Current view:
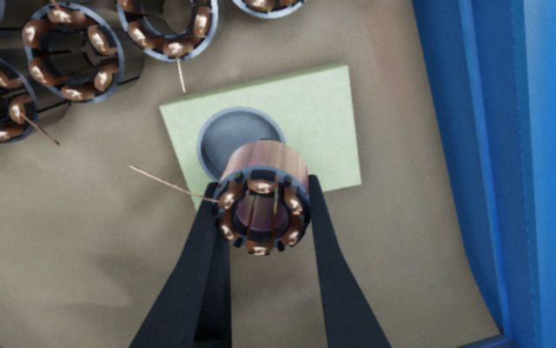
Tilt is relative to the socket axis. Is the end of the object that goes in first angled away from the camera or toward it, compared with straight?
toward
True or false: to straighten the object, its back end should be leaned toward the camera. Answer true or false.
true
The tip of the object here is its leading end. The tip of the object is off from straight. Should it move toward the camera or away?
away
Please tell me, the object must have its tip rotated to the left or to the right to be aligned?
To the left.
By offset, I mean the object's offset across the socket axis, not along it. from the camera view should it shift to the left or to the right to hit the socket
to the left
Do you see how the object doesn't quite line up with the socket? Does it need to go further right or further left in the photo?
It needs to go further left.
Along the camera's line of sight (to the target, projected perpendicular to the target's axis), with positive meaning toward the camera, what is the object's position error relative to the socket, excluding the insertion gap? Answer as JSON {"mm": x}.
{"mm": -4.3}
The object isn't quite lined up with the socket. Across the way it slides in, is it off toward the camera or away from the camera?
away
